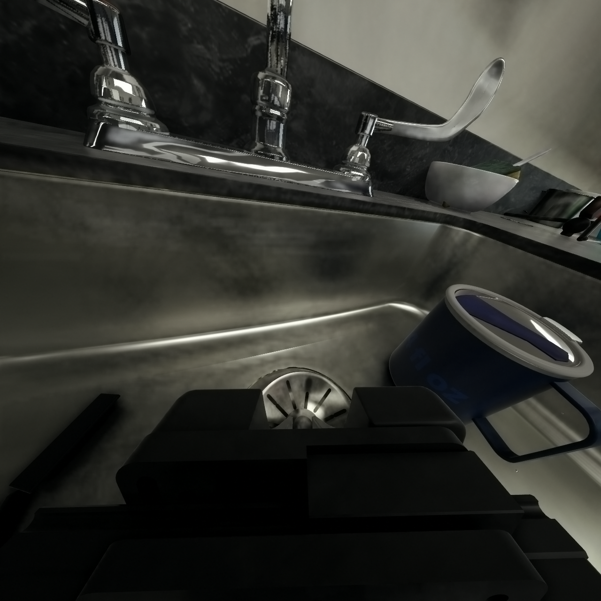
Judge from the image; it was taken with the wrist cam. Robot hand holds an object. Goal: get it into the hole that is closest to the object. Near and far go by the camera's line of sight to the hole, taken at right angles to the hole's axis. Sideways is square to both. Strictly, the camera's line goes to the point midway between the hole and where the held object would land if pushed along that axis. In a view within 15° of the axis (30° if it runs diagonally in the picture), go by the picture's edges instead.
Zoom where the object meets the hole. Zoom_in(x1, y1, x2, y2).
zoom_in(190, 261, 530, 601)
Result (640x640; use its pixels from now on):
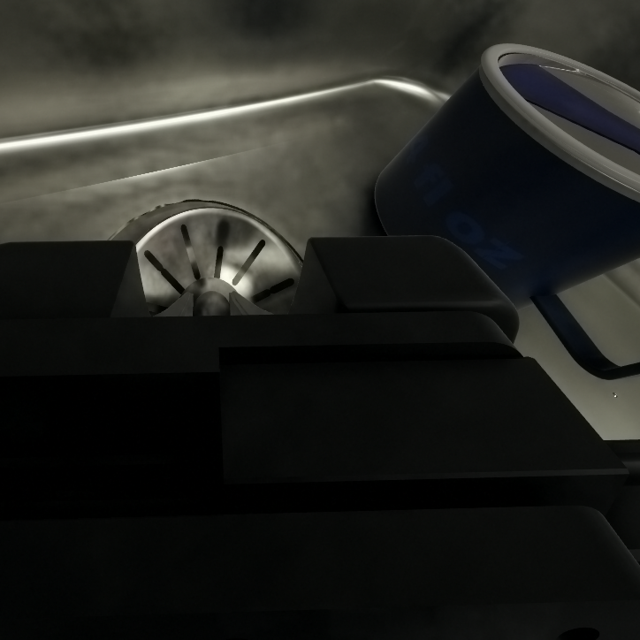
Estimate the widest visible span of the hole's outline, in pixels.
369
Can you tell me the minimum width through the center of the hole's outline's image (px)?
290
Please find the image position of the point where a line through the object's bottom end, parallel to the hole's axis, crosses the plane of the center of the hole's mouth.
[207, 323]
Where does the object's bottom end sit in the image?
[209, 319]
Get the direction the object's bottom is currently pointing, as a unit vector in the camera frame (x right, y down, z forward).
[-0.03, 0.61, 0.79]
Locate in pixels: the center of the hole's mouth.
[208, 323]
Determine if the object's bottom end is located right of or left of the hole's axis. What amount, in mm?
0.3 mm left
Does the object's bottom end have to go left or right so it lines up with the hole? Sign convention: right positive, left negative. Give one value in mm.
0.3
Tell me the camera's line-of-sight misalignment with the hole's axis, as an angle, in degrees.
19
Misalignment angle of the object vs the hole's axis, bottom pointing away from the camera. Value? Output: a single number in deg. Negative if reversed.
16
